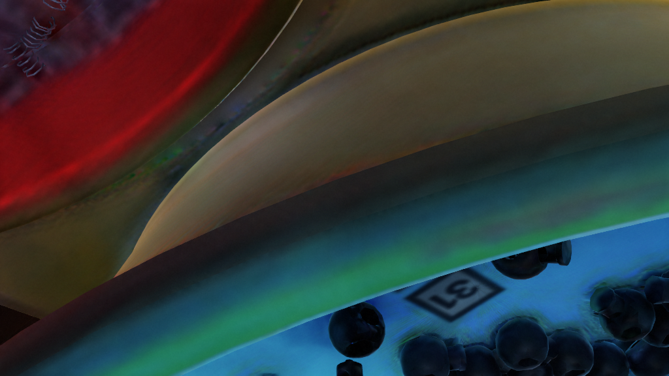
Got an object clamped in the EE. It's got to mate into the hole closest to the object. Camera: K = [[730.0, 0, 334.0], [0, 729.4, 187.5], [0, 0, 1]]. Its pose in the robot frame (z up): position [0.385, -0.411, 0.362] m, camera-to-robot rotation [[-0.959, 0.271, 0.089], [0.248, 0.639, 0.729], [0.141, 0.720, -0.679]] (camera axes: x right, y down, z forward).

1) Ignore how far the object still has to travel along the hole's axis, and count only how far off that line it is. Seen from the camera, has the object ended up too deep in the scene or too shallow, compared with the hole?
Too deep

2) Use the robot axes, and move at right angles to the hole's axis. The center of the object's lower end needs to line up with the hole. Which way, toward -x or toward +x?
-x

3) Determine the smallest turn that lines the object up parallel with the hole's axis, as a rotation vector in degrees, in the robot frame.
[2, -7, 0]

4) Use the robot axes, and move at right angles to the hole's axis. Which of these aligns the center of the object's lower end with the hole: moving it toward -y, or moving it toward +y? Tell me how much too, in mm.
-y, 4 mm

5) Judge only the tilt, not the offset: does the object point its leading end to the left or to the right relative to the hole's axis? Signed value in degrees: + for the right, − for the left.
6

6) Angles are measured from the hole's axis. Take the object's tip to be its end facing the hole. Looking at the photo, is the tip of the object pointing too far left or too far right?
It's pointing too far right.

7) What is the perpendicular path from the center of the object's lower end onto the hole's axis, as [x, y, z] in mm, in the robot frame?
[-4.8, -4.0, 0.0]

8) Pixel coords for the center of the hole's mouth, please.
[360, 348]

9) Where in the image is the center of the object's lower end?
[349, 360]

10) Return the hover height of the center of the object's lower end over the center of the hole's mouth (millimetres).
1 mm

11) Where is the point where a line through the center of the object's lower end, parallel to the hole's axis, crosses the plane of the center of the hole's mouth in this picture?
[348, 358]

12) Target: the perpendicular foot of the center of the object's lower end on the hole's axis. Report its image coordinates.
[360, 351]

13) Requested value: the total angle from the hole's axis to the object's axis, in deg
7 deg
